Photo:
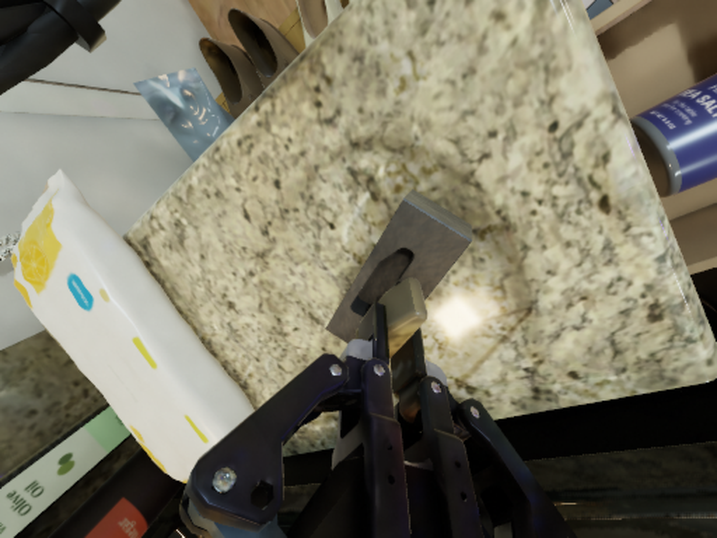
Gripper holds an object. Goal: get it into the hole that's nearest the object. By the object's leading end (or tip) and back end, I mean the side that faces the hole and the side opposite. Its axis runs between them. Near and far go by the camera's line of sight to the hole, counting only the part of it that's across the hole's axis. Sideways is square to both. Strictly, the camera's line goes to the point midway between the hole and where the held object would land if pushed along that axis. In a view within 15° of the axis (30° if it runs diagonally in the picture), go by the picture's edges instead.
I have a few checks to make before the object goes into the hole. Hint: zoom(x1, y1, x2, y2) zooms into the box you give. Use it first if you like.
zoom(320, 230, 470, 380)
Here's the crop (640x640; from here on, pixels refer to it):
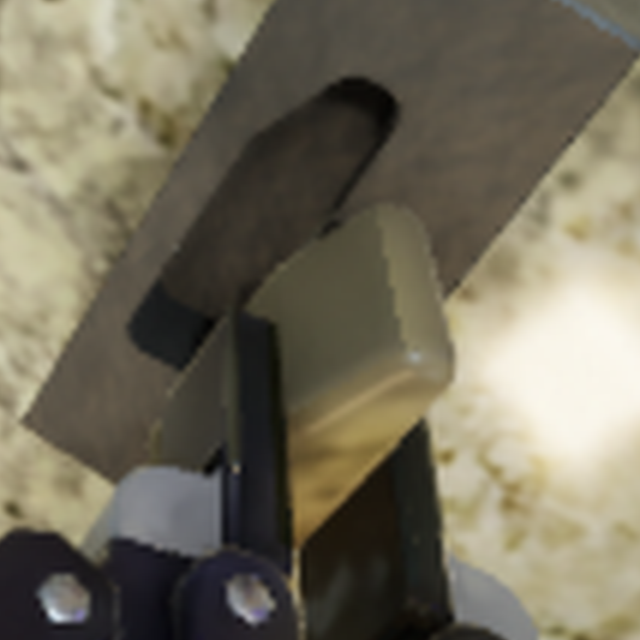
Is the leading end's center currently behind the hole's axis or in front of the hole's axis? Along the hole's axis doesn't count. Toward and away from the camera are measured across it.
Behind
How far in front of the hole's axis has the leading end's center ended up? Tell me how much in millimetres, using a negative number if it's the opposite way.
-6.3
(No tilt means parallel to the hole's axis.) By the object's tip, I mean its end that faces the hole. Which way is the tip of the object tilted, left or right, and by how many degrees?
Left, 20 degrees
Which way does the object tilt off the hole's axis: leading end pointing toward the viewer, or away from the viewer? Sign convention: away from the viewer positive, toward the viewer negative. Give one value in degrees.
-8
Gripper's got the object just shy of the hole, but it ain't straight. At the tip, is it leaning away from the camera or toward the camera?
Toward
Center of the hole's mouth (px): (253, 229)
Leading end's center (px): (275, 331)
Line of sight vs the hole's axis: 29°
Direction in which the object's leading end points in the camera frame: [0.02, -0.61, 0.79]
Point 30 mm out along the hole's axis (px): (192, 335)
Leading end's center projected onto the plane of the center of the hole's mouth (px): (293, 293)
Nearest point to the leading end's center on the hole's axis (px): (233, 265)
